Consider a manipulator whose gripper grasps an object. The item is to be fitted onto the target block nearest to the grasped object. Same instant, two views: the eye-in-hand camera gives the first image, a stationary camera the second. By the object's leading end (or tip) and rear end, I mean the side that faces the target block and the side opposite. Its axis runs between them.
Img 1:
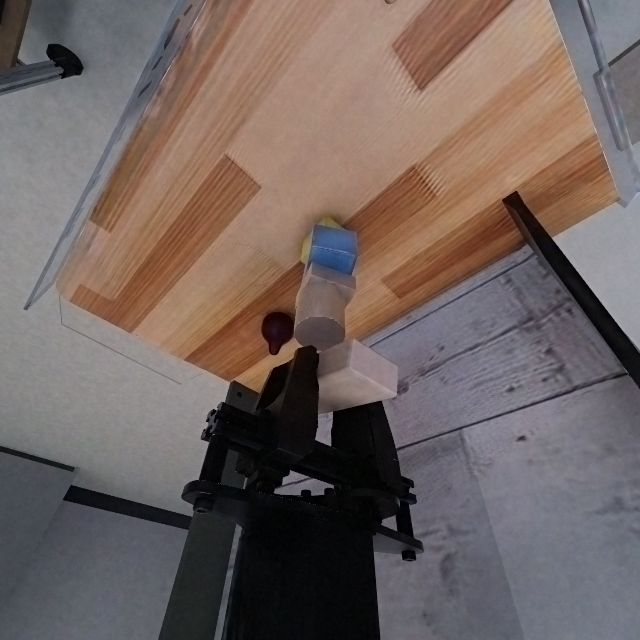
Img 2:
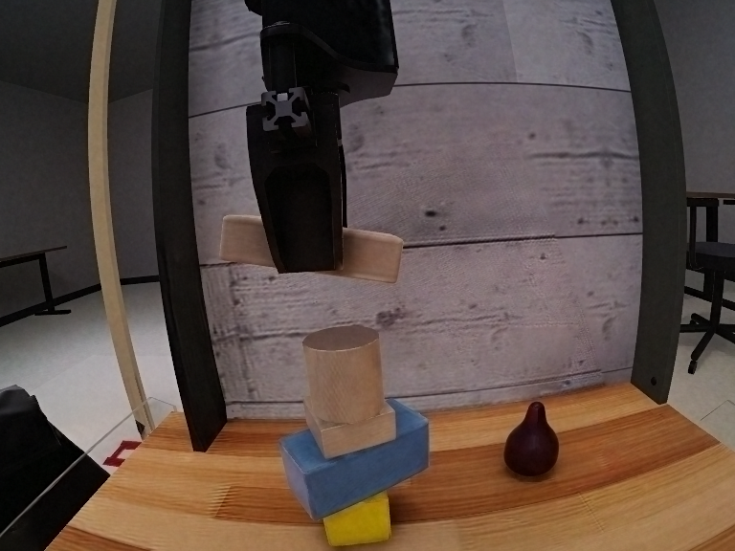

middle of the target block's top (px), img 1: x=319, y=334
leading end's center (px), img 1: x=330, y=368
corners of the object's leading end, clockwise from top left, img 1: x=273, y=371, x=353, y=335, x=399, y=364, x=314, y=391
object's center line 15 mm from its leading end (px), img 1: x=325, y=397
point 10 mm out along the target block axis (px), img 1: x=318, y=348
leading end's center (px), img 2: x=309, y=266
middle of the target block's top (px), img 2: x=340, y=336
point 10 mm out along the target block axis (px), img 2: x=337, y=311
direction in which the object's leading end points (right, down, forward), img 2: [-0.14, 0.98, 0.15]
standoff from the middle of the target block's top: 27 mm
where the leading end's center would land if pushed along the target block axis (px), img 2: x=318, y=337
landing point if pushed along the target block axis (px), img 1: x=331, y=328
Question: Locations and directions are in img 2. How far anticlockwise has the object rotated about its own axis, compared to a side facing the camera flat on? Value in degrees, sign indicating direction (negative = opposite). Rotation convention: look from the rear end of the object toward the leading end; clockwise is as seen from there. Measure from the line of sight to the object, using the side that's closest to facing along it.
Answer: -4
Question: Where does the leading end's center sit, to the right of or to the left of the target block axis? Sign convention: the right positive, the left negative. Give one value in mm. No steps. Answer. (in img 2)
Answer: -8
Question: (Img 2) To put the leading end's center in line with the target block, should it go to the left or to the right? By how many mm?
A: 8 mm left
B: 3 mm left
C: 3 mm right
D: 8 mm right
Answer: D
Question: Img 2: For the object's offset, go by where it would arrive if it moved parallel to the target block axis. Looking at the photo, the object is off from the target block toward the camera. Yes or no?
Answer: No
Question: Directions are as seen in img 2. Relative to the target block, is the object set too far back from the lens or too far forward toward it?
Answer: Too far back from the lens, 2 mm.
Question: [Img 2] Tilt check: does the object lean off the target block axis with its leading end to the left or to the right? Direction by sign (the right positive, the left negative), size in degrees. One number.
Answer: -13
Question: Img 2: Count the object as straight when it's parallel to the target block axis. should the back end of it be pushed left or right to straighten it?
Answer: left
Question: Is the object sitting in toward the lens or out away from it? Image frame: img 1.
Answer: in
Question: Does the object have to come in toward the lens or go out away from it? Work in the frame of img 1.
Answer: out
